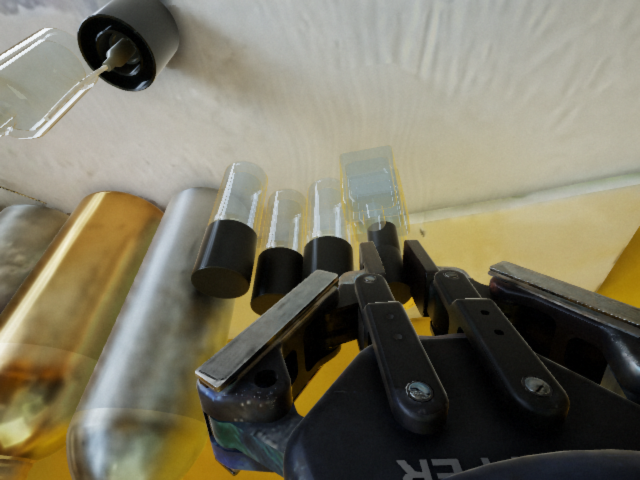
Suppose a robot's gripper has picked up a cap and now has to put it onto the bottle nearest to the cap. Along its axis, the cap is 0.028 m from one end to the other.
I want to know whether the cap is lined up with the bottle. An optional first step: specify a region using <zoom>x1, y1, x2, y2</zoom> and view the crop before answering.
<zoom>290, 170, 430, 310</zoom>
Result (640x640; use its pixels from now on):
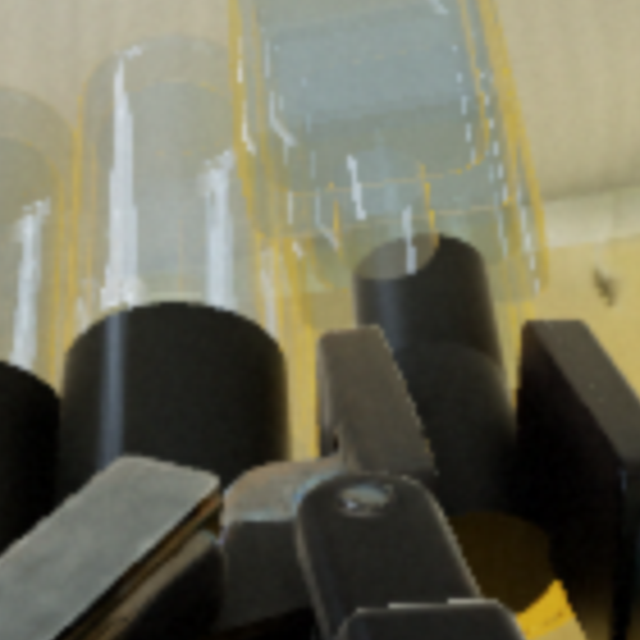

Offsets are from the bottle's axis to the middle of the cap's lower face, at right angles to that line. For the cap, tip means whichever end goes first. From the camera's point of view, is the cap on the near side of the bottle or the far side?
The far side.

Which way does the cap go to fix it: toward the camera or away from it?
Toward the camera, 6.8 mm.

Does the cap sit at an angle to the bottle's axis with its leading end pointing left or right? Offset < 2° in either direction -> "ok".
Left

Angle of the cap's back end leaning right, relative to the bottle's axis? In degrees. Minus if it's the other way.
4

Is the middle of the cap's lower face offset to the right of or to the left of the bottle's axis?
Right

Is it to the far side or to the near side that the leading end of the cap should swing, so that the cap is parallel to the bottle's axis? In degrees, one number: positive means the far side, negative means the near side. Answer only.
-10

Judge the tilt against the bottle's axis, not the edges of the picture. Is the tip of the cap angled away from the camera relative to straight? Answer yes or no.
yes

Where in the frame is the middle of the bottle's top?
(387, 246)

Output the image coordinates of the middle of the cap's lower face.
(426, 403)

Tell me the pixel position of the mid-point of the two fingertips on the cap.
(446, 403)

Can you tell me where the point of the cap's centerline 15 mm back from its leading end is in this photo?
(449, 491)

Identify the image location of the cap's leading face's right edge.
(506, 389)

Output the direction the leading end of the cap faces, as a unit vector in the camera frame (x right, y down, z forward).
[-0.02, -0.62, 0.78]

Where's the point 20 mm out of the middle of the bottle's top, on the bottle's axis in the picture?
(403, 370)

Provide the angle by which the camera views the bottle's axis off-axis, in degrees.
47

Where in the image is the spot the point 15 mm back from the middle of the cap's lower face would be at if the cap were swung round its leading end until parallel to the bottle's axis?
(441, 507)

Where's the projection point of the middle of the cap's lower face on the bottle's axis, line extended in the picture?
(403, 371)

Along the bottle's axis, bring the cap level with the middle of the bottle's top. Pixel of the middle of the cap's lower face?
(409, 279)
